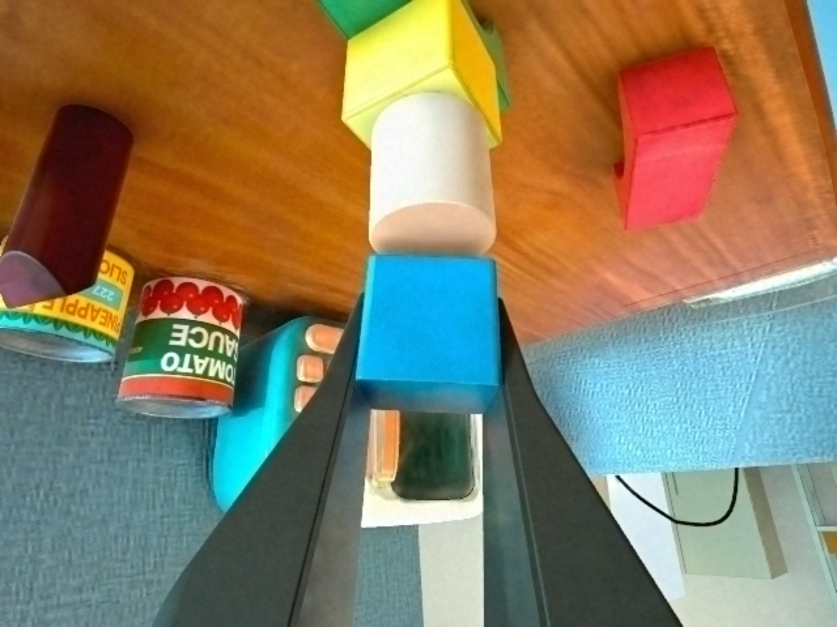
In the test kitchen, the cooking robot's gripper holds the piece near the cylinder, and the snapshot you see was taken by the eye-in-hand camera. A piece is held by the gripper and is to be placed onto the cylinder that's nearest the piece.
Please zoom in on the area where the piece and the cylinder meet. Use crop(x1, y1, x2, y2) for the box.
crop(320, 80, 650, 410)
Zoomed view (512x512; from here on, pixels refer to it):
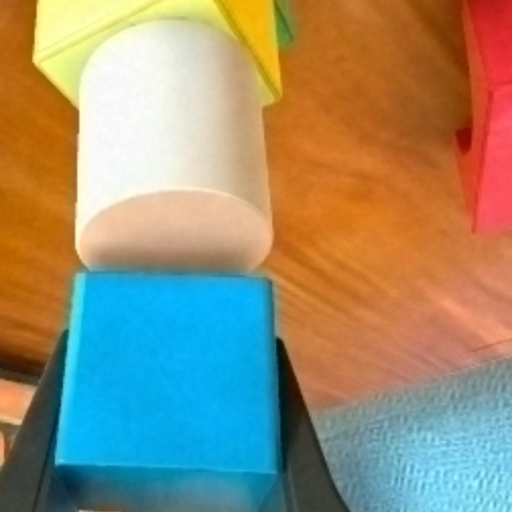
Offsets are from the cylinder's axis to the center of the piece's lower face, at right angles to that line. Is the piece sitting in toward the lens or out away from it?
out
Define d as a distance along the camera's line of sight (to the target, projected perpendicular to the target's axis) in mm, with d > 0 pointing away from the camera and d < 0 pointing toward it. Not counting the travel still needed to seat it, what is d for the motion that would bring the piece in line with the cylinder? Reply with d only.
-14.6
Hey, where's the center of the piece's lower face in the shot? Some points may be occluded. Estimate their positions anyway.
(171, 318)
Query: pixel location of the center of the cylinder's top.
(174, 248)
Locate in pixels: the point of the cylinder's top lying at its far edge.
(175, 295)
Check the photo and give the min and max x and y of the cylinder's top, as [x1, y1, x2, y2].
[76, 189, 272, 295]
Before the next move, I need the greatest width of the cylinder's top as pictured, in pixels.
197 px
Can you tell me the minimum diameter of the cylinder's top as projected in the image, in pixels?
105 px
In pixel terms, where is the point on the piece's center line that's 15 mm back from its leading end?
(168, 404)
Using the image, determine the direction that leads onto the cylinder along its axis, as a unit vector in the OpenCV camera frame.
[-0.01, -0.92, 0.39]
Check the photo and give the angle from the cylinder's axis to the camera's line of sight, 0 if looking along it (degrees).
58°
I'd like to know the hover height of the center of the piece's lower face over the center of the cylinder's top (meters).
0.0039 m
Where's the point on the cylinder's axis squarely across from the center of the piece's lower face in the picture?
(175, 272)
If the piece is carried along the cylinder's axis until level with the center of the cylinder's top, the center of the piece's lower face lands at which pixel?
(171, 296)
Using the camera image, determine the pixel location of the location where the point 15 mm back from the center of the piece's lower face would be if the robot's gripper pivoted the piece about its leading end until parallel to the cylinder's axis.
(174, 405)
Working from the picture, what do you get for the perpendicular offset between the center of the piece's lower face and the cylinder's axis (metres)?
0.0146 m
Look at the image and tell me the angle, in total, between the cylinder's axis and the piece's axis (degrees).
3°
